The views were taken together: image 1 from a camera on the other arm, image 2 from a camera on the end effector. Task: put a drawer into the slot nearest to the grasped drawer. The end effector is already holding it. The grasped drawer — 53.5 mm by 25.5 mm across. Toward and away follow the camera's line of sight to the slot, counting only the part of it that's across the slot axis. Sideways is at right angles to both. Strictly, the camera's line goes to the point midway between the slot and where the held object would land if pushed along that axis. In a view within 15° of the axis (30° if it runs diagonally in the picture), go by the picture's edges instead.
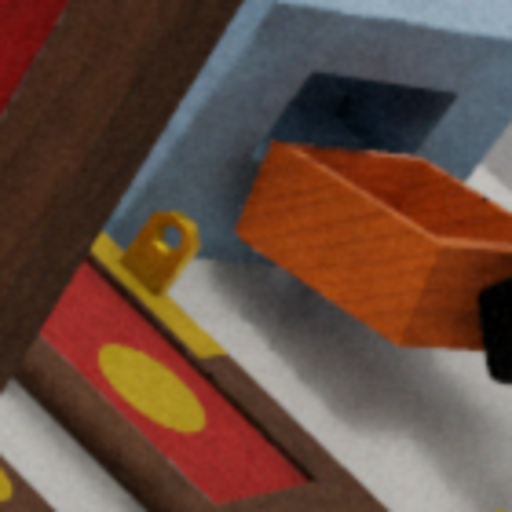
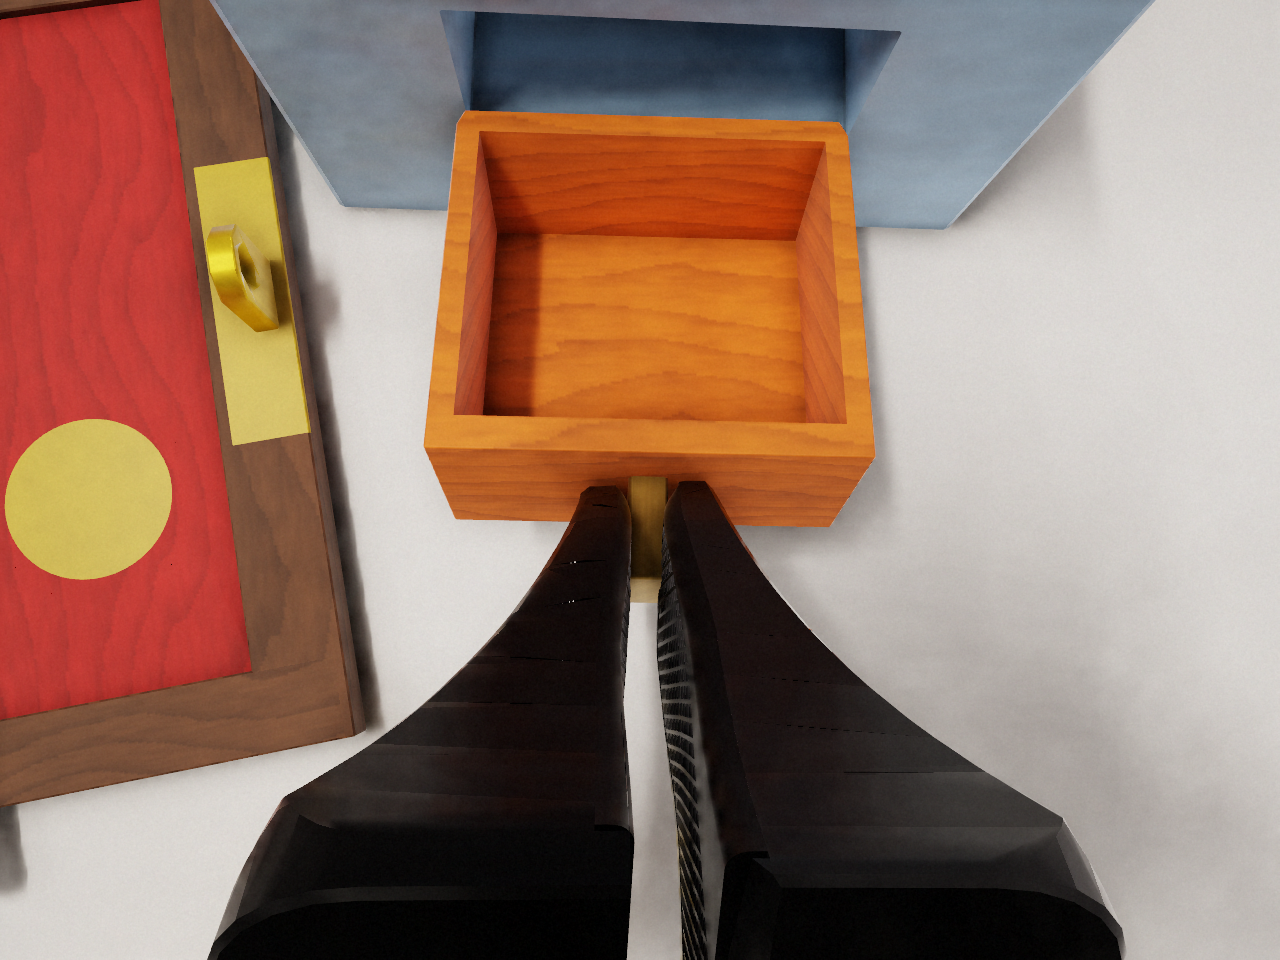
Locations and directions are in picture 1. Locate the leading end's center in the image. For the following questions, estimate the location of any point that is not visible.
(324, 192)
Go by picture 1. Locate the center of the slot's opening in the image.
(355, 125)
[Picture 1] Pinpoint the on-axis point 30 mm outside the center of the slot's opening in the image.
(438, 212)
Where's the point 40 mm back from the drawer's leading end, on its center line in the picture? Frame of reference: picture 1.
(455, 276)
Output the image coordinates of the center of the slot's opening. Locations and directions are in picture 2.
(665, 82)
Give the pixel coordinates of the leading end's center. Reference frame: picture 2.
(649, 172)
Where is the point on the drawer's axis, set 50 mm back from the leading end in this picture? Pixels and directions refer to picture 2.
(646, 483)
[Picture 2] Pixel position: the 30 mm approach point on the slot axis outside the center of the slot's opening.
(660, 301)
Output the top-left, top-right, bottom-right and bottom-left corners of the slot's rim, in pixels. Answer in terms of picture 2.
(438, 9), (902, 31), (845, 140), (469, 124)
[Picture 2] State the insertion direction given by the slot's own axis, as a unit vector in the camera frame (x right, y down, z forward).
[0.02, -0.99, 0.14]
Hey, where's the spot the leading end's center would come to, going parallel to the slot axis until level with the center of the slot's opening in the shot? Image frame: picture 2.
(650, 145)
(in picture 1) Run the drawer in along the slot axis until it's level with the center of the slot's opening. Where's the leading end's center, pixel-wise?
(312, 179)
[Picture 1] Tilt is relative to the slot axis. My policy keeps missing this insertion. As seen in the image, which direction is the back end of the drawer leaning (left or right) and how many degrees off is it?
Right, 13 degrees
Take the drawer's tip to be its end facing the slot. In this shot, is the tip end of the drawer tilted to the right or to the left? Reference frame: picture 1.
It's tilted to the left.
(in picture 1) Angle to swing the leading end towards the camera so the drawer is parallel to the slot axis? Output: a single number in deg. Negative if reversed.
6
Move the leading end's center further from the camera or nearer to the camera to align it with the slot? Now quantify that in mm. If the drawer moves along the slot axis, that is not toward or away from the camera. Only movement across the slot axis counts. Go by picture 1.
Nearer, 6.2 mm
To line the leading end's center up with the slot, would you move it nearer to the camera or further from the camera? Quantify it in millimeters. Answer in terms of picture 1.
Nearer, 6.2 mm
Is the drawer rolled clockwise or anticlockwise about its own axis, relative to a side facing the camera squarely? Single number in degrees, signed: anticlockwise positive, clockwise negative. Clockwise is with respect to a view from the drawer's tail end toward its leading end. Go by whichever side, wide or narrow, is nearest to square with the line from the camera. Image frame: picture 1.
17
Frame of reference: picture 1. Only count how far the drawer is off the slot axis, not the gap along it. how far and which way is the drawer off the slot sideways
16.3 mm left
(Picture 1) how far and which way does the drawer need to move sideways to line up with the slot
16.3 mm right
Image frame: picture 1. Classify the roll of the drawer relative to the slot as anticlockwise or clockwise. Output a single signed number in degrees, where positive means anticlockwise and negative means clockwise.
1
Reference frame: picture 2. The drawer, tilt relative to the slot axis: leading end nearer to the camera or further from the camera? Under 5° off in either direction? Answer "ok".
Further
